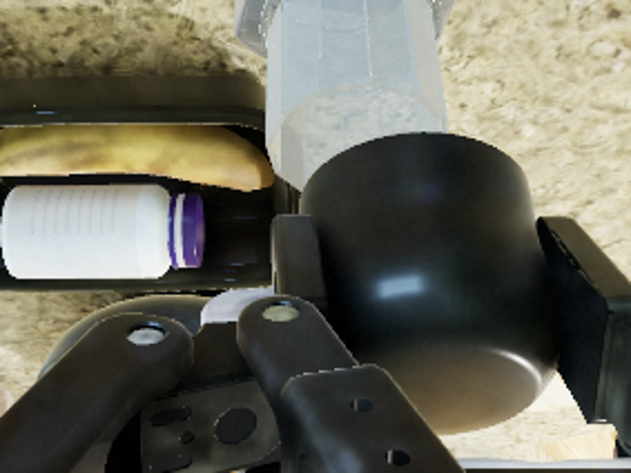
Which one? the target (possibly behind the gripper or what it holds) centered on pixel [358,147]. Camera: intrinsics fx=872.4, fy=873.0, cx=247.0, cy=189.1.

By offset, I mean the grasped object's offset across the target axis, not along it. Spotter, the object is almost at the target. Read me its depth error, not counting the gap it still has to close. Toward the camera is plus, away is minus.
+2.2 mm

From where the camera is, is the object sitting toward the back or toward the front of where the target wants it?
front

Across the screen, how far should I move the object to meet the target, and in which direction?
10.3 mm to the left

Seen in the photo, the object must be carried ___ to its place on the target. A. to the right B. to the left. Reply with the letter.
B
